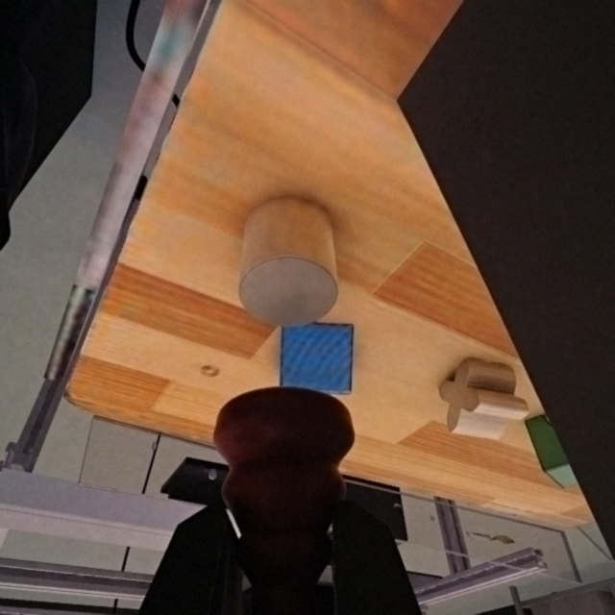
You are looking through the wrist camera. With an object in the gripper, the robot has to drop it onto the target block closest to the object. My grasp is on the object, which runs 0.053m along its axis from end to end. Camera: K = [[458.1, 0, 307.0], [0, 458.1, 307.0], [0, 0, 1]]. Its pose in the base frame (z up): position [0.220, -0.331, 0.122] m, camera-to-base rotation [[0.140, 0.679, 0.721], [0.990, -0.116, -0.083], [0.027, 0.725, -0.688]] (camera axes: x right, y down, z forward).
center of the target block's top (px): (288, 295)
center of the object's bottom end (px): (284, 407)
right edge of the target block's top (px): (338, 296)
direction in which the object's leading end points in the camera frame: [-0.03, -0.82, 0.57]
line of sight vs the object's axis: 68°
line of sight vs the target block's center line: 45°
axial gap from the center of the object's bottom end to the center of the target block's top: 3.22 cm
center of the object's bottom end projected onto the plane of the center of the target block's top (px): (285, 312)
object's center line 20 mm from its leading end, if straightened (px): (283, 488)

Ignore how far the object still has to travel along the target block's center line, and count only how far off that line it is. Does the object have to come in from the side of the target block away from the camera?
Yes

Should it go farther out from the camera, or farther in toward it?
Farther in toward the camera, 7.0 mm.

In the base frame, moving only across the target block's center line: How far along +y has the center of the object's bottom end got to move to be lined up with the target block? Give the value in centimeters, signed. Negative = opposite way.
+0.22

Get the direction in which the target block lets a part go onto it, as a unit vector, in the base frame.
[0.00, 0.00, -1.00]

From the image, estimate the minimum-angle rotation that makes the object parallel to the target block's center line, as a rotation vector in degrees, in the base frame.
[-1, -9, 0]

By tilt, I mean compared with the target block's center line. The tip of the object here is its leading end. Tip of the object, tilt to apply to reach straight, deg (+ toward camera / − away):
-9°

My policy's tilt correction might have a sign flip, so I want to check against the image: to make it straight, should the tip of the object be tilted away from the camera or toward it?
The tip should be tilted away from the camera.
